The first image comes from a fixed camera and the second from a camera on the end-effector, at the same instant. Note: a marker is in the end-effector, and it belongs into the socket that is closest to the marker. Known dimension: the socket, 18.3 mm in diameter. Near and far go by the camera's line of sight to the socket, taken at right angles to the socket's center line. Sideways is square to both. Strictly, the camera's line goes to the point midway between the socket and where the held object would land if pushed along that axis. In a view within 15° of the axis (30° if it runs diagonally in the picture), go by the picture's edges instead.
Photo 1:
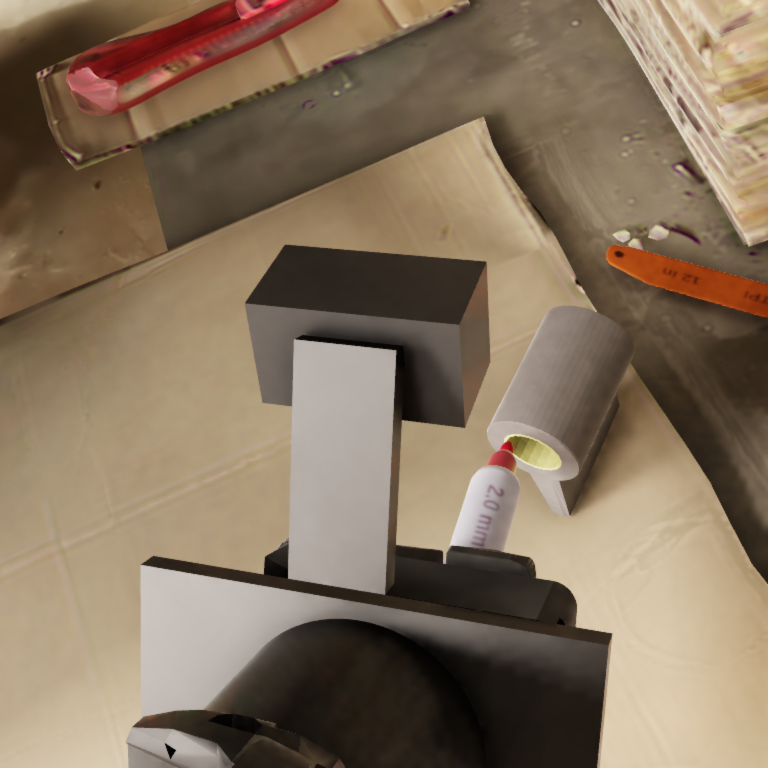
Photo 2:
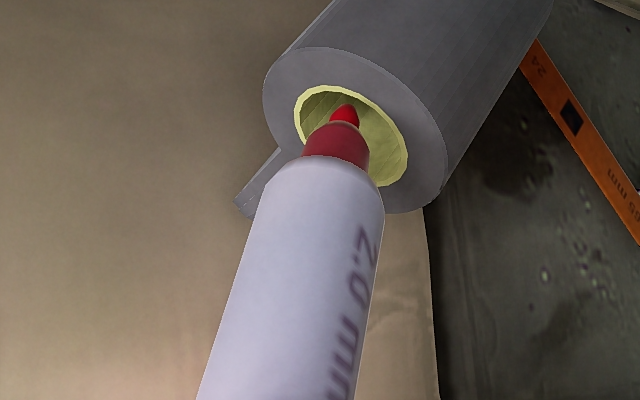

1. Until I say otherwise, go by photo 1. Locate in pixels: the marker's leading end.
(509, 442)

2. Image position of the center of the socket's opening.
(532, 452)

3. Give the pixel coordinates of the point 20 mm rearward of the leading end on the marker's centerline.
(495, 487)

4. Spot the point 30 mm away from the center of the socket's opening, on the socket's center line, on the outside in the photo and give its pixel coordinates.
(495, 529)

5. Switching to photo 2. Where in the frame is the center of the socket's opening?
(349, 138)

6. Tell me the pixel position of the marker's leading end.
(347, 108)

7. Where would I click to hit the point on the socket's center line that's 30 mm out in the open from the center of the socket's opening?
(243, 276)

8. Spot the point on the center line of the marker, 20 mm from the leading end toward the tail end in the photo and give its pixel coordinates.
(322, 211)

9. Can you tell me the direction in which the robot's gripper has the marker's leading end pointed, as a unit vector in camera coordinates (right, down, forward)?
[0.19, -0.74, 0.65]

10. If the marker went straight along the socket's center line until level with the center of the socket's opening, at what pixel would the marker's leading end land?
(358, 94)

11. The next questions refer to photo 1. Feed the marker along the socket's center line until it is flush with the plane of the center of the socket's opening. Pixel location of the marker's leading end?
(513, 434)

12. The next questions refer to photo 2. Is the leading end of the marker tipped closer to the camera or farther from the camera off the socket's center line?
farther

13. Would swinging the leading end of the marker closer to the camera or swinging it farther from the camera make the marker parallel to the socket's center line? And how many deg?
11° closer

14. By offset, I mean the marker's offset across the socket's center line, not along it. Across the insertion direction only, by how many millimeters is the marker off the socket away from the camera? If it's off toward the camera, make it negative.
-9.6 mm

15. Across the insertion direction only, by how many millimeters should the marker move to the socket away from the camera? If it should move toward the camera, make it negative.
+9.6 mm
